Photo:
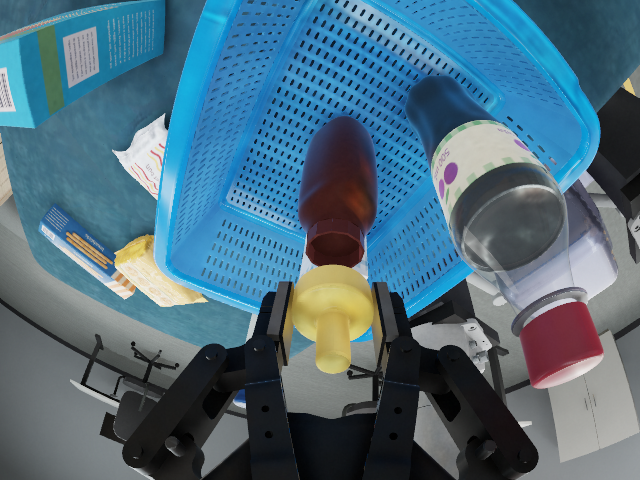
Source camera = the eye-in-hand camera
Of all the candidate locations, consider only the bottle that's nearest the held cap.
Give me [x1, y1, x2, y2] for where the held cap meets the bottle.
[210, 160, 440, 390]
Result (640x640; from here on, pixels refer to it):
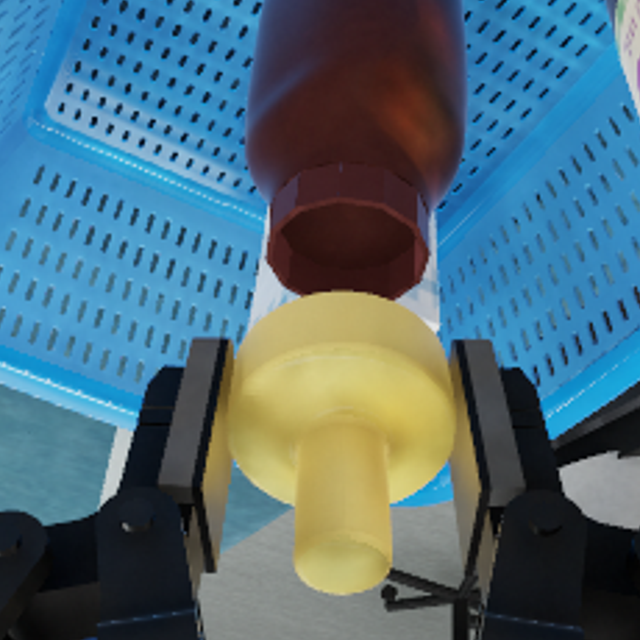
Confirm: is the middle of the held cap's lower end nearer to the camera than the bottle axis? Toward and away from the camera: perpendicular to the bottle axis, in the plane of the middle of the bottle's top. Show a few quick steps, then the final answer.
Leading end at (340, 379), bottle at (347, 257)
Gap along the axis ≈ 29.6 mm
Pushed straight on, it lands at (348, 262)
Its miss has a component of 5.4 px further from the camera
Scale that way ≈ 3.21 px/mm
Offset = 5.4 / 3.21 = 1.7 mm
Final answer: No
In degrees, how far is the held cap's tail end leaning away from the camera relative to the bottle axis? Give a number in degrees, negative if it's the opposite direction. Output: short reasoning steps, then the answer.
If it were straight, the held cap would be seen about 56° from end-on
It's seen about 40° from end-on
Its tail end leans 56 - 40 = 16° nearer to the camera, so its leading end points further from the camera
Final answer: -16
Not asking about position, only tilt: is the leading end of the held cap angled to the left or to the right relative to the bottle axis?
Left
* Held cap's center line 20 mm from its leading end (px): (341, 454)
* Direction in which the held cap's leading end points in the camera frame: [0.02, -0.49, 0.87]
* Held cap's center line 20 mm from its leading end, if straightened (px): (334, 473)
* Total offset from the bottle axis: 1.7 mm
